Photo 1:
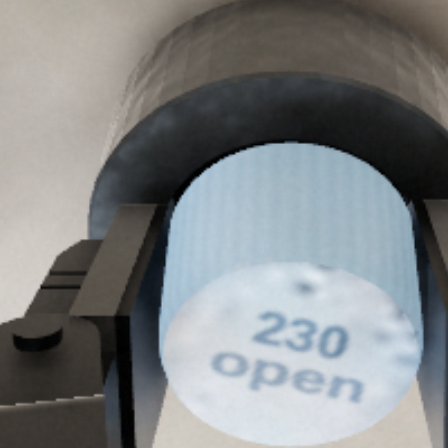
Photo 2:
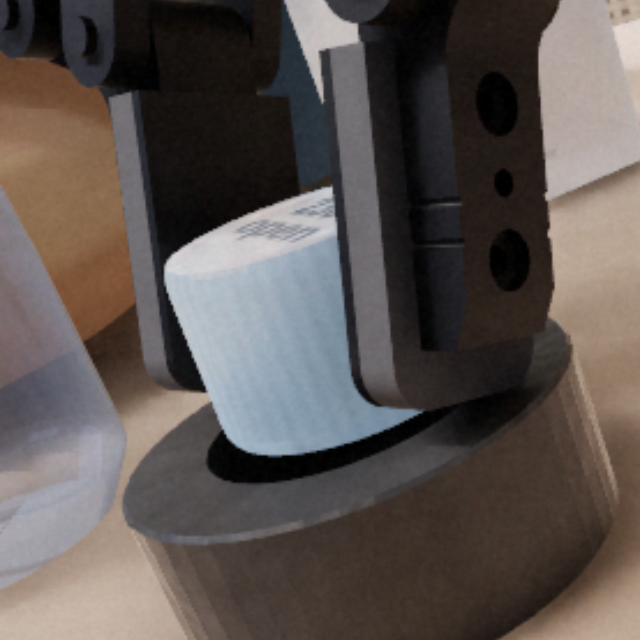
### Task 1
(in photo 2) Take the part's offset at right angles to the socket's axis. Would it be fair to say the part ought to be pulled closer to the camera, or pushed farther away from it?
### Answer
pulled

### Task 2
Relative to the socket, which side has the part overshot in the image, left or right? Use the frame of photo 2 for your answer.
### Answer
Right
